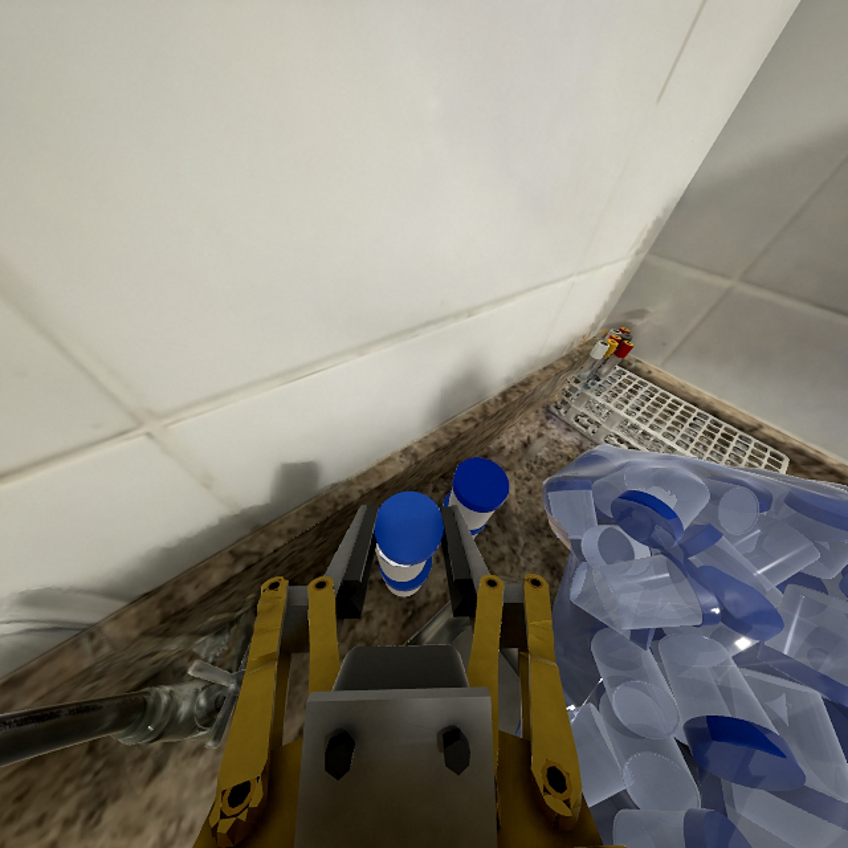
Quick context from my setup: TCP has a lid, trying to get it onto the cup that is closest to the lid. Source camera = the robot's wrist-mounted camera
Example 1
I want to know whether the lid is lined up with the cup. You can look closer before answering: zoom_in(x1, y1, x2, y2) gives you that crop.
zoom_in(330, 460, 470, 600)
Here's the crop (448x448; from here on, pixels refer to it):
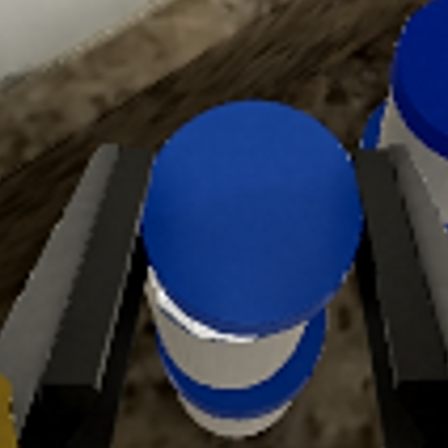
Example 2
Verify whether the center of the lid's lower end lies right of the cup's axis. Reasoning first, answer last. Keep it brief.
Lower end at (252, 219), cup at (235, 236)
Gap along the axis ≈ 9.6 mm
Pushed straight on, it lands at (251, 234)
Its miss has a component of 15.6 px right
Scale that way ≈ 4.52 px/mm
Offset = 15.6 / 4.52 = 3.5 mm
So: yes
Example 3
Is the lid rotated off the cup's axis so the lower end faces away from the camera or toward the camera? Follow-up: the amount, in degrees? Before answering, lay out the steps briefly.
If it were straight, the lid would be seen about 20° from end-on
It's seen about 17° from end-on
Its top leans 20 - 17 = 3° toward the camera, so its lower end points away from the camera
So: 3° away
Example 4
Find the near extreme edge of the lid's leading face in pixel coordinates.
(244, 337)
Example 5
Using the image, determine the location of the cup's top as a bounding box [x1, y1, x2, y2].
[144, 152, 323, 333]
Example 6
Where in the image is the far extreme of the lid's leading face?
(259, 117)
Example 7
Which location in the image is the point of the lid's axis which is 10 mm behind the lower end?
(252, 203)
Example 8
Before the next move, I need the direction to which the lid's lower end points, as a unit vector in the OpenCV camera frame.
[-0.05, 0.61, 0.79]
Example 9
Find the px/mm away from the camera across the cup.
4.6
